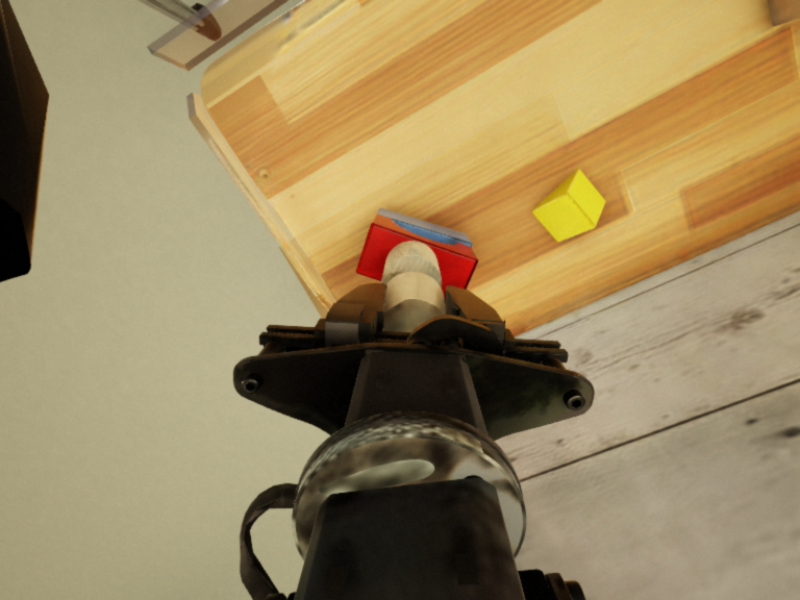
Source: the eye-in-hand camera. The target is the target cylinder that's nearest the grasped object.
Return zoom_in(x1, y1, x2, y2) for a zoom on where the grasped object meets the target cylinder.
zoom_in(360, 230, 500, 370)
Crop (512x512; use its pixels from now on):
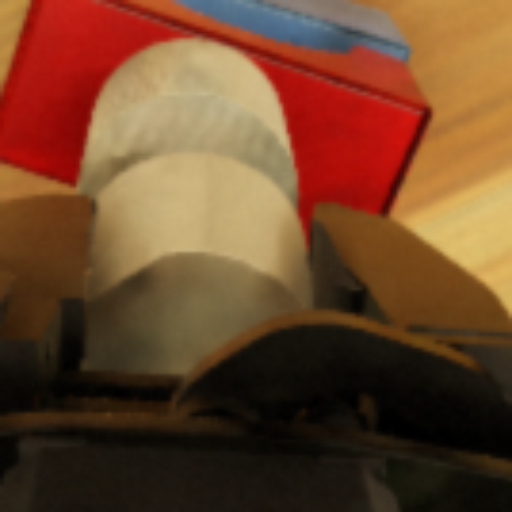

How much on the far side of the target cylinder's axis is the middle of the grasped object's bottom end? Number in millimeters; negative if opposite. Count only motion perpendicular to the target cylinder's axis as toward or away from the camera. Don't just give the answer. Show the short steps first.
Leading end at [191, 258], target cylinder at [187, 200]
Gap along the axis ≈ 7.3 mm
Pushed straight on, it lands at [191, 237]
Its miss has a component of 36.8 px farther from the camera
Scale that way ≈ 7.38 px/mm
Offset = 36.8 / 7.38 = 5.0 mm
=> +5.0

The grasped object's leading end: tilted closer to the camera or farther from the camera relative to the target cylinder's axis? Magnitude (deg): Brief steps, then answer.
Leading end at [191, 258]
20 mm back along its center line: [191, 332]
If it were straight, that would be at [192, 324]
The difference has a component of 8.9 px farther from the camera
At about 8.26 px/mm, that's 8.9 / 8.26 = 1.1 mm
Its tail end leans asin(1.1 / 20) = 3° that way, so its leading end points closer to the camera
=> 3° closer

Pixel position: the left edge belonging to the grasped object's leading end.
[77, 258]

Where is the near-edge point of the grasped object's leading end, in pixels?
[191, 150]

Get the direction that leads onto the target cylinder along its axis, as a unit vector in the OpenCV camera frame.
[0.03, -0.36, 0.93]

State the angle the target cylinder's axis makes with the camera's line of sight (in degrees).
19

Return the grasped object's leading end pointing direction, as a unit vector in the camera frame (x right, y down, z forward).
[0.03, -0.41, 0.91]

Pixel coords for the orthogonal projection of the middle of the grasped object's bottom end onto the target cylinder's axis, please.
[187, 220]
